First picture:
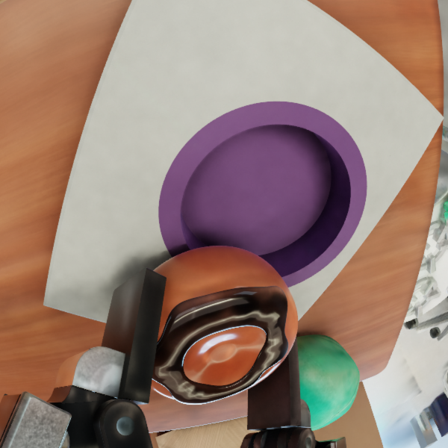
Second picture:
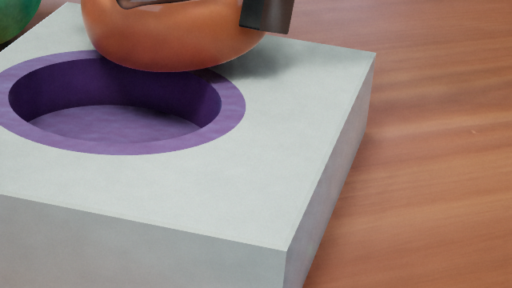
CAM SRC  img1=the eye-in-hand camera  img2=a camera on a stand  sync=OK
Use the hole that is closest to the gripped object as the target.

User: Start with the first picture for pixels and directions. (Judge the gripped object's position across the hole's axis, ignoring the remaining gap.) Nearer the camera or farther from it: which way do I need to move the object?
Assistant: Nearer the camera.

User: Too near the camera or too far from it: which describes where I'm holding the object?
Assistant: Too far from it.

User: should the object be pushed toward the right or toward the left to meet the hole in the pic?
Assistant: toward the right

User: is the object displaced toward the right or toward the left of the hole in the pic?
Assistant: toward the left

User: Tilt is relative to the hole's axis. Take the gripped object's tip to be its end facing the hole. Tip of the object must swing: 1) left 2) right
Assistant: 2

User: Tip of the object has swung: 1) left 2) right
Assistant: 1

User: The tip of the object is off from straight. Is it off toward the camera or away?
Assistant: away

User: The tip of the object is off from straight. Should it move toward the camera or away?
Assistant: toward
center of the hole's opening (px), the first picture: [271, 213]
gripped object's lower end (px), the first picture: [204, 310]
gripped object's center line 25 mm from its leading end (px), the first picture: [225, 358]
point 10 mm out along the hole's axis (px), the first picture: [280, 229]
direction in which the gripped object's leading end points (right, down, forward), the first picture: [-0.23, -0.46, 0.86]
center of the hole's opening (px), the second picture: [116, 97]
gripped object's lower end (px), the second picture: [180, 29]
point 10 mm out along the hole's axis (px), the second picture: [117, 65]
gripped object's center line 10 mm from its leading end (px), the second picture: [177, 1]
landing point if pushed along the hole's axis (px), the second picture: [179, 51]
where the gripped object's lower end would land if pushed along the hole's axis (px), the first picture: [202, 296]

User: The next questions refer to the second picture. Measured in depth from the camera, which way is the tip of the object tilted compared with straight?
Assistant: Away from the camera

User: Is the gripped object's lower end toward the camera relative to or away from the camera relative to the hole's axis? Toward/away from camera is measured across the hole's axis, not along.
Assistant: away

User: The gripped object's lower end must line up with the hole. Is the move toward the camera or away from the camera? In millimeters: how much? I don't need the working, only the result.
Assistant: toward, 39.5 mm
